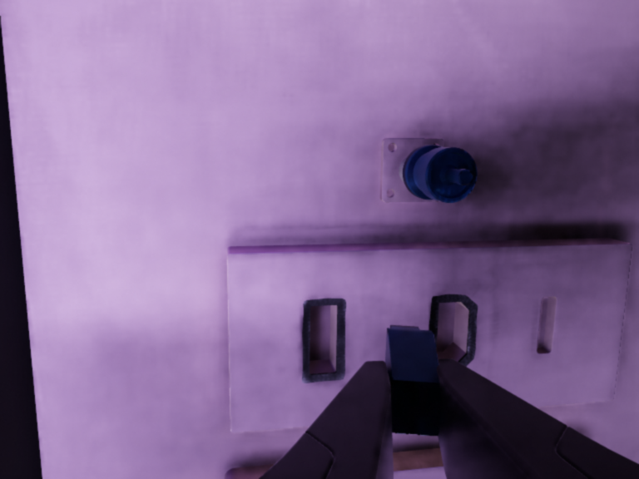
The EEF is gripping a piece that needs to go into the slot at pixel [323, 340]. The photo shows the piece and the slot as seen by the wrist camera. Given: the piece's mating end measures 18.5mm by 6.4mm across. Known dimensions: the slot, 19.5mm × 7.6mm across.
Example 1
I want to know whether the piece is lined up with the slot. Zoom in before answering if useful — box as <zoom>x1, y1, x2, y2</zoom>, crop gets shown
<zoom>240, 210, 500, 470</zoom>
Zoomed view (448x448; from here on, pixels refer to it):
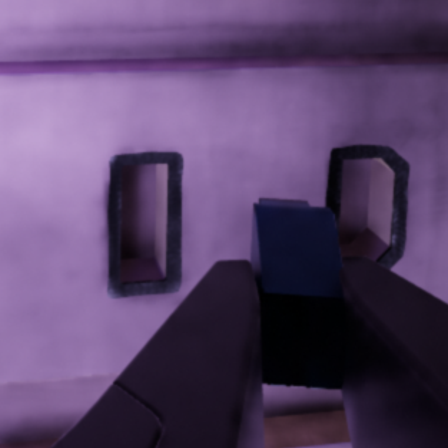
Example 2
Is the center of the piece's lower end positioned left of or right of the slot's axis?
Right
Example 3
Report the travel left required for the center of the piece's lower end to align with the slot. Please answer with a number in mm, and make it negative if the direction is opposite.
14
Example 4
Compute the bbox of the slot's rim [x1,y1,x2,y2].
[119, 162, 169, 284]
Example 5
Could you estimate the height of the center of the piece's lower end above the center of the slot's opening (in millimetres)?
23
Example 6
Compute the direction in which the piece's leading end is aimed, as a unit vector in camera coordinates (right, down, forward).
[0.06, -0.06, 1.00]
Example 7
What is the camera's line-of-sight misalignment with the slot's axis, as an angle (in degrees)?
23.9
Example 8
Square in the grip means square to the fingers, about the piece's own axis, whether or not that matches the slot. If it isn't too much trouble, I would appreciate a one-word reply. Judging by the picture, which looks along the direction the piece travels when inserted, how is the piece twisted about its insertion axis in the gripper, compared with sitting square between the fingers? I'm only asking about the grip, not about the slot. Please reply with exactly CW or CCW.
CW
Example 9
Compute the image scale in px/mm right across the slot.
6.3
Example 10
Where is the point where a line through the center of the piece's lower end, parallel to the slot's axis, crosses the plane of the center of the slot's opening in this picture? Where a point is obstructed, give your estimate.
(230, 207)
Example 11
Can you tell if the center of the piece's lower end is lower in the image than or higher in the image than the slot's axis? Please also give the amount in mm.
2 mm higher
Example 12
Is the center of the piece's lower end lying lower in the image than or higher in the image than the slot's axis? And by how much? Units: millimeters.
2 mm higher
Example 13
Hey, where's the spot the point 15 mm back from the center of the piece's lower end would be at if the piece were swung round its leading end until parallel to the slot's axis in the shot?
(322, 321)
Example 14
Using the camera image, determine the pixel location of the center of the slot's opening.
(144, 224)
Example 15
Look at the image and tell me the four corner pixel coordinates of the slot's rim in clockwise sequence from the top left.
(120, 164), (169, 162), (167, 281), (119, 284)
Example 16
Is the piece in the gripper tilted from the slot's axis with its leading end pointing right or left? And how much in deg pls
13.8 degrees right
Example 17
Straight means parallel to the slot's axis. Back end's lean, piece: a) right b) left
b
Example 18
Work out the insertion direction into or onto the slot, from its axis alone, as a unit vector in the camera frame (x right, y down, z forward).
[-0.18, -0.18, 0.97]
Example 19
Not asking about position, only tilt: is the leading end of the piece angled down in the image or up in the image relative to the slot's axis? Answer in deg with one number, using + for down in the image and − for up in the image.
7.2
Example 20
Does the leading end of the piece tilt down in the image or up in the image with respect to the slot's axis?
Down
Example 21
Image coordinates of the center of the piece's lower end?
(279, 268)
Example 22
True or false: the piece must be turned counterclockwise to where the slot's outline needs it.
True
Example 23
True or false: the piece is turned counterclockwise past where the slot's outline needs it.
False
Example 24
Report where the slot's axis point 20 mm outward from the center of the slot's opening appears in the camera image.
(172, 278)
